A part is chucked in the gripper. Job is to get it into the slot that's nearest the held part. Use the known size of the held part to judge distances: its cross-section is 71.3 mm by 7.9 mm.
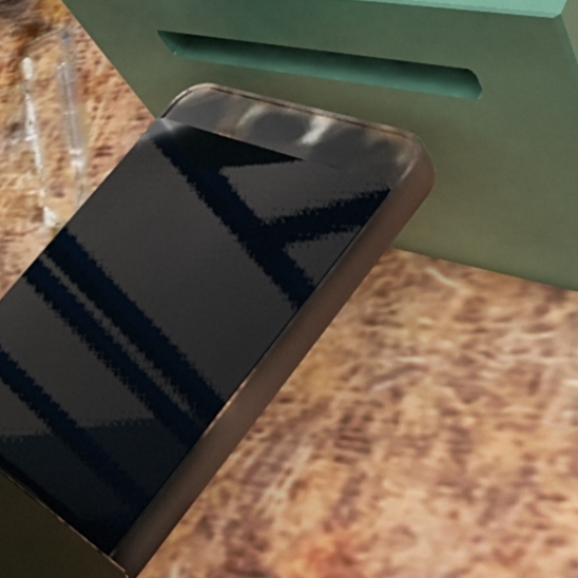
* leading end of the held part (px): [309, 115]
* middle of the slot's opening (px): [307, 62]
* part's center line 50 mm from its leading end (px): [145, 315]
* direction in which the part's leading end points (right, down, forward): [0.62, -0.74, 0.26]
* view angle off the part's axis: 69°
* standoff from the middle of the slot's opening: 0.86 cm
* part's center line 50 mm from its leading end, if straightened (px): [190, 340]
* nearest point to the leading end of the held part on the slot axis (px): [288, 97]
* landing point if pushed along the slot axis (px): [327, 79]
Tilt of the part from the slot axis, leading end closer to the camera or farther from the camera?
closer
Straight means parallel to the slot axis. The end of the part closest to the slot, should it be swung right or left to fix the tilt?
It should be swung left.
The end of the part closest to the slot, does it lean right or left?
It leans right.
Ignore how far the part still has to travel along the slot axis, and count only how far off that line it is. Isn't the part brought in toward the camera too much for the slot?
No
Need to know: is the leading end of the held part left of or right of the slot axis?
right
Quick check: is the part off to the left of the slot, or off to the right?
It's off to the right.
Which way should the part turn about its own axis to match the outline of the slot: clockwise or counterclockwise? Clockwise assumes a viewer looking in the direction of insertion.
clockwise
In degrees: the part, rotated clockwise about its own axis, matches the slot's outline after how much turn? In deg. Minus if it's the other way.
11
